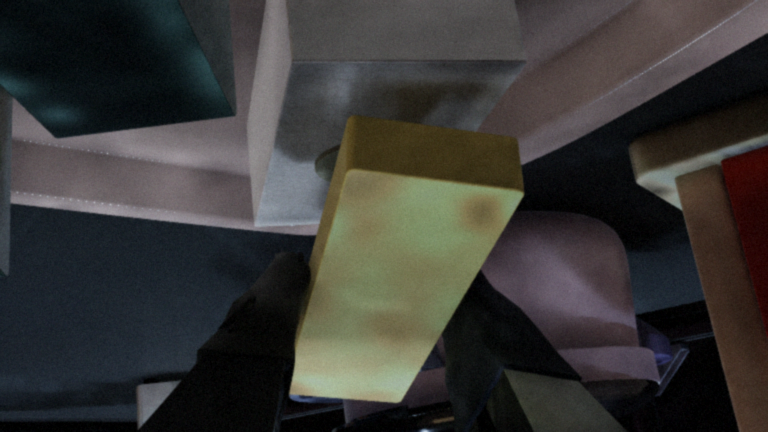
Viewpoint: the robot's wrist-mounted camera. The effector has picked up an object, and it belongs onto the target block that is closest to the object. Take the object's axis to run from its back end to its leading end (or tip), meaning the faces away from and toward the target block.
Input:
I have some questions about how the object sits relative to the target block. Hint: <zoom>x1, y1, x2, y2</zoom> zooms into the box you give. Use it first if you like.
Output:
<zoom>190, 0, 590, 400</zoom>
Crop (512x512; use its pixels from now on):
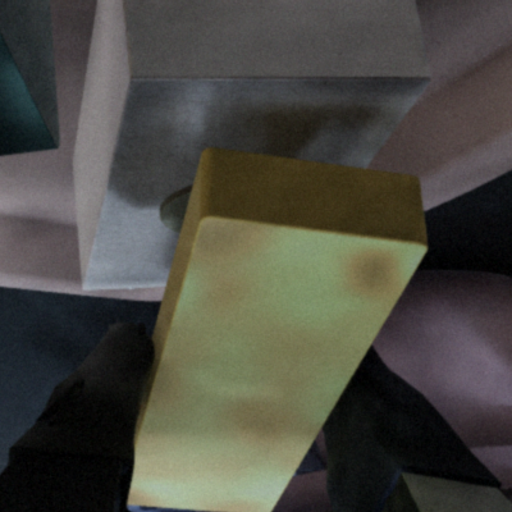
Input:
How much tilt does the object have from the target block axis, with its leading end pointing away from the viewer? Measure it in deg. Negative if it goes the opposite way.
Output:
17
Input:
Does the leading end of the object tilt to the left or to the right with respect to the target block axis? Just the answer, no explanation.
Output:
Right
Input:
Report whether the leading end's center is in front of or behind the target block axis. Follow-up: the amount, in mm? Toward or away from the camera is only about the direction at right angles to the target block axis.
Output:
Behind, 2.0 mm
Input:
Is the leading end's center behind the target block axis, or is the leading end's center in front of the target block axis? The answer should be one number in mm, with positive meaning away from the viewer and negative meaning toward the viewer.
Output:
2.0
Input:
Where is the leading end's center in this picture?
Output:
[243, 338]
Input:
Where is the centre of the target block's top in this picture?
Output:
[227, 213]
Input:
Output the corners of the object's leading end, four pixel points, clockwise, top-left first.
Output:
[203, 144], [422, 175], [268, 462], [121, 449]
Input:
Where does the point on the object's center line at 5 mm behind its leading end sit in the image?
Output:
[243, 370]
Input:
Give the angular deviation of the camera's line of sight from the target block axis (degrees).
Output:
68°
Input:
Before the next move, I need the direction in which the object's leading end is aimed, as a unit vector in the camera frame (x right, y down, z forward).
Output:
[0.00, -0.82, 0.57]
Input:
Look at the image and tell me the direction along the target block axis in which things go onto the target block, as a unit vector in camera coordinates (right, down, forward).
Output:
[-0.12, -0.94, 0.31]
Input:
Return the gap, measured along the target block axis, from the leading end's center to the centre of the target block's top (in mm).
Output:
17.7 mm
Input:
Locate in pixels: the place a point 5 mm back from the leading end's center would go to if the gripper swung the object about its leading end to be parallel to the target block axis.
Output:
[247, 374]
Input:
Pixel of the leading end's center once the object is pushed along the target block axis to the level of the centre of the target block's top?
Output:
[228, 218]
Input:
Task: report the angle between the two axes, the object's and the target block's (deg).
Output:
18°
